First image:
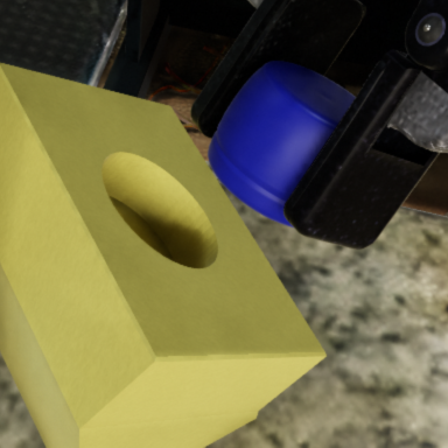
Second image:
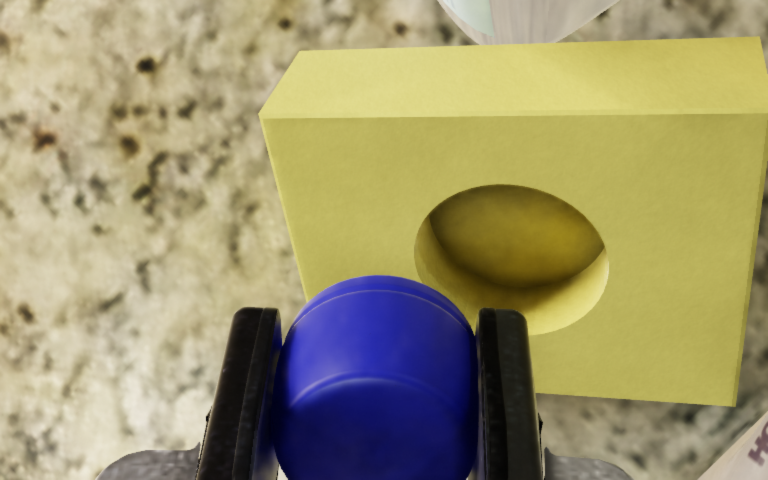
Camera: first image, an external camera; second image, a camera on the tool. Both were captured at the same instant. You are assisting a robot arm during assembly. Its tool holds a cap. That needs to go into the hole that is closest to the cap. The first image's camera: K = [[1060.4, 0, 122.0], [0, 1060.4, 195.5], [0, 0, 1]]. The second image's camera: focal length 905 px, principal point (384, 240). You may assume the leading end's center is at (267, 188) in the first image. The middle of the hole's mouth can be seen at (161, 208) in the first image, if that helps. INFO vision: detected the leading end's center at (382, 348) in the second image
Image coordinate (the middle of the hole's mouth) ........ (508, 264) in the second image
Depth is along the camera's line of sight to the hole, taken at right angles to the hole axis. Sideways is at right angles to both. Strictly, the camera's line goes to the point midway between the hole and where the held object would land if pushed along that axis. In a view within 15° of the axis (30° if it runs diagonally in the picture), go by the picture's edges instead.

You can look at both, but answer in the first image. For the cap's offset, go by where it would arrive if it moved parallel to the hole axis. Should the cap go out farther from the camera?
Yes
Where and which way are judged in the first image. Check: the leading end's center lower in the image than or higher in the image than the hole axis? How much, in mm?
Lower, 12.9 mm
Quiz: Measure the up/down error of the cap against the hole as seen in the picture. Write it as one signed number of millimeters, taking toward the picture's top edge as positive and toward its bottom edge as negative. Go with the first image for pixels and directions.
-12.9 mm
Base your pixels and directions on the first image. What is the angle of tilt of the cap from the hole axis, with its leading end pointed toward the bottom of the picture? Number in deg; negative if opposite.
13
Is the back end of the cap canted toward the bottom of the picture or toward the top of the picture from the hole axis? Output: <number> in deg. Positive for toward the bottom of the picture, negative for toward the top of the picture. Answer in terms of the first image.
-13
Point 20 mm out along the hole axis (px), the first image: (218, 151)
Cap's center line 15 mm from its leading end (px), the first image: (304, 130)
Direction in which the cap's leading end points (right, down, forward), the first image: [-0.45, 0.78, 0.44]
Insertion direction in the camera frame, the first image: [-0.62, 0.64, 0.46]
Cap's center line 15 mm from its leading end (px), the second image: (377, 413)
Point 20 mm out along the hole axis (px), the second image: (494, 342)
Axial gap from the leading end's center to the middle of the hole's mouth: 26.5 mm
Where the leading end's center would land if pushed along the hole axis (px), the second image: (415, 246)
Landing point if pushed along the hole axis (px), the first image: (185, 265)
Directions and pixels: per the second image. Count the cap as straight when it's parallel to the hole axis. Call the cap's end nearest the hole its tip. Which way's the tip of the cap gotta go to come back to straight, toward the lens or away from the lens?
Toward
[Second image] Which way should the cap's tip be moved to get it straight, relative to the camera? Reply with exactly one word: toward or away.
toward
